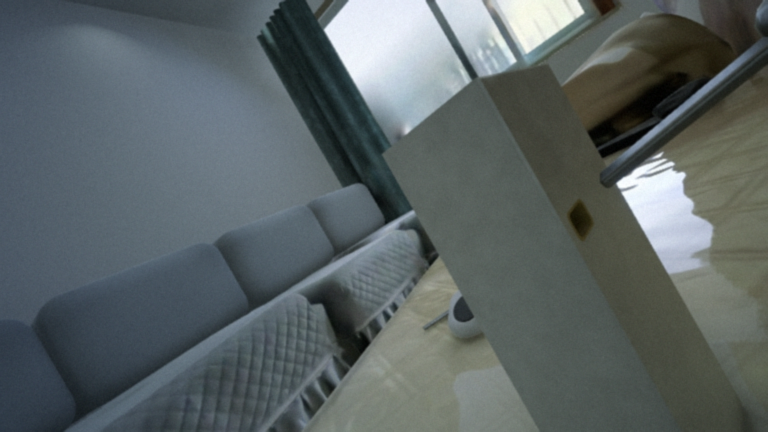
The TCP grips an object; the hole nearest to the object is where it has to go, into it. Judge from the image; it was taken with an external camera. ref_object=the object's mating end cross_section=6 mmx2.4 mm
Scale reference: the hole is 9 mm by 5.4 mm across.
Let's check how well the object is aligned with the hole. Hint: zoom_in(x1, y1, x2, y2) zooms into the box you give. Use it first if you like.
zoom_in(448, 20, 768, 340)
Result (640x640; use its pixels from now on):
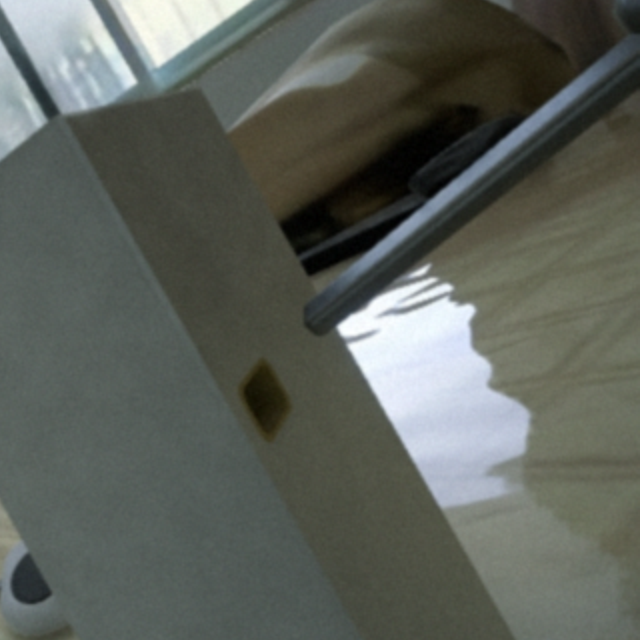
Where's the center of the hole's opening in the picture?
[266, 398]
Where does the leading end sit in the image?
[309, 324]
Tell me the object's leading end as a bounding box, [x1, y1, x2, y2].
[299, 309, 320, 339]
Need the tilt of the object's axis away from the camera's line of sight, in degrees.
78°
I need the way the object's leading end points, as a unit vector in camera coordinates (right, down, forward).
[-0.47, 0.64, 0.61]
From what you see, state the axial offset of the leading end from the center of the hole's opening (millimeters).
5.3 mm
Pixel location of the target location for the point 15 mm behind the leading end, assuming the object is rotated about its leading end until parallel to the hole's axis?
[495, 253]
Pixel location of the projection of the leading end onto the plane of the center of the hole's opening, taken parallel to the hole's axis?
[257, 344]
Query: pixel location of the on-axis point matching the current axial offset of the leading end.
[321, 380]
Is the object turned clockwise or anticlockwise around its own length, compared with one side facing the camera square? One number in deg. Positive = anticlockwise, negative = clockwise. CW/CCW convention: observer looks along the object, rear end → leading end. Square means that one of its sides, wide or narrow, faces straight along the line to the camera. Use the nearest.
15
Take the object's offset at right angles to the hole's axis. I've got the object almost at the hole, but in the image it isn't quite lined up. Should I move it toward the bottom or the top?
bottom
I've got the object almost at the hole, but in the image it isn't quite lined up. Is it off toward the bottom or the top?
top
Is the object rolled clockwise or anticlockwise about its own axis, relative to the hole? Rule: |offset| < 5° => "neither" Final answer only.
Anticlockwise
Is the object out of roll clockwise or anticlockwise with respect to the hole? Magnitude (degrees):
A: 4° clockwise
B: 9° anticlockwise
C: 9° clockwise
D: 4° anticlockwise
B
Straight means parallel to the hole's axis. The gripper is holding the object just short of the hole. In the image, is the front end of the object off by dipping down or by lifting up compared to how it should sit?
down
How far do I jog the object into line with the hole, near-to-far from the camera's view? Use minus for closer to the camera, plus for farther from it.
-3.8 mm
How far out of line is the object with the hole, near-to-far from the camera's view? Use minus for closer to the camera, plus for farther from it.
+3.8 mm
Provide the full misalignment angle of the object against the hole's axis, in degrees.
20°
